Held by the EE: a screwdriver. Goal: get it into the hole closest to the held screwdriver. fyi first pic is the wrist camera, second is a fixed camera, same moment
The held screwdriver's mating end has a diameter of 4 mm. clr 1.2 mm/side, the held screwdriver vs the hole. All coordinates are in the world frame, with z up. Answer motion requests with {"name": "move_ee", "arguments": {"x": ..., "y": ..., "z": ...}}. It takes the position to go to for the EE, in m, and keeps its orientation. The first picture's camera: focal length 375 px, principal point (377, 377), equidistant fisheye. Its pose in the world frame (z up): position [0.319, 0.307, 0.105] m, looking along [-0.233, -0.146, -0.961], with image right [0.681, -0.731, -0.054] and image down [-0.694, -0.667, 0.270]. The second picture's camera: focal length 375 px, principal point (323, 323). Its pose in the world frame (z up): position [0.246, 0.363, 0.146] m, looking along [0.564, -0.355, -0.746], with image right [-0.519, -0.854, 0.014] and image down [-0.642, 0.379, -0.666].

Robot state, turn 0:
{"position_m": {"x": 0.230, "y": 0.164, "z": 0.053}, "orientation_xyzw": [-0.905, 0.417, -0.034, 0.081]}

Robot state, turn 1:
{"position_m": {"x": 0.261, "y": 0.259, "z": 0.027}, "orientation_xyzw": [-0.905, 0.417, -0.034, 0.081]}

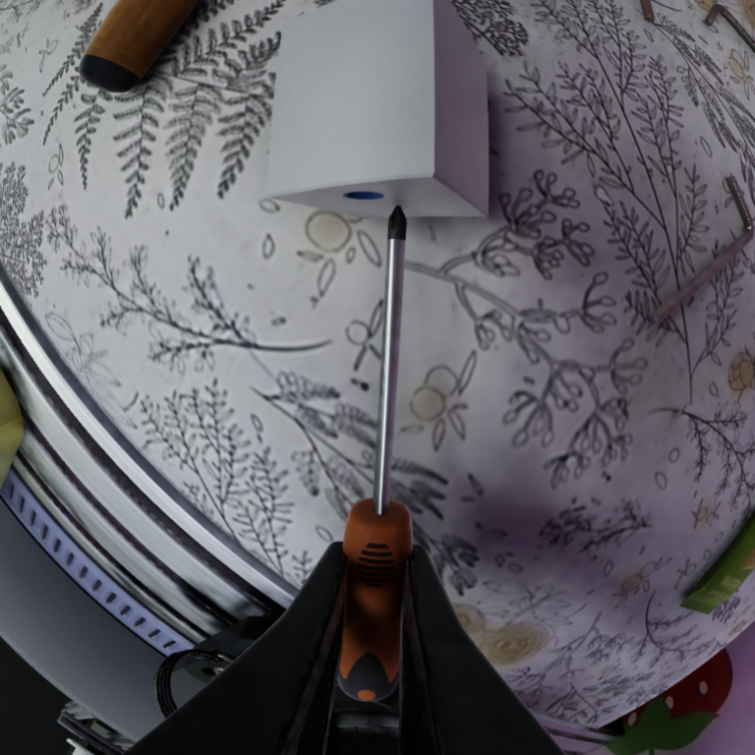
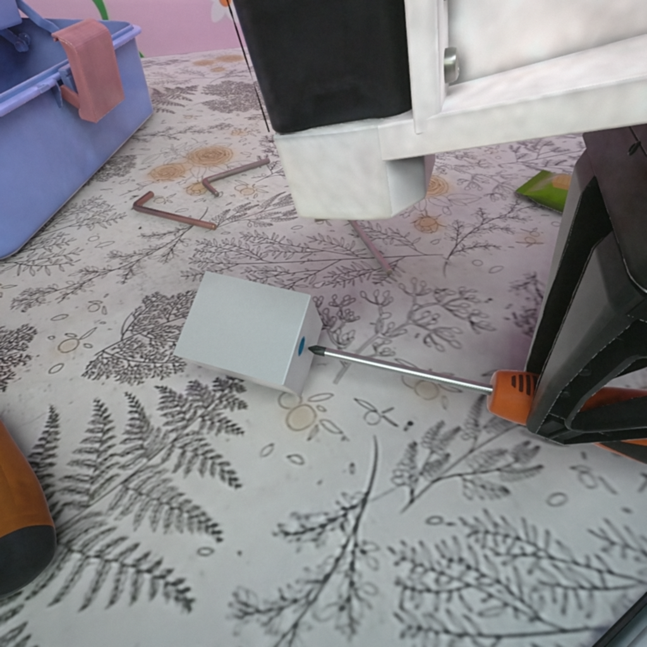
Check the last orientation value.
[-0.905, 0.417, -0.034, 0.081]
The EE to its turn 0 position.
{"name": "move_ee", "arguments": {"x": 0.230, "y": 0.164, "z": 0.053}}
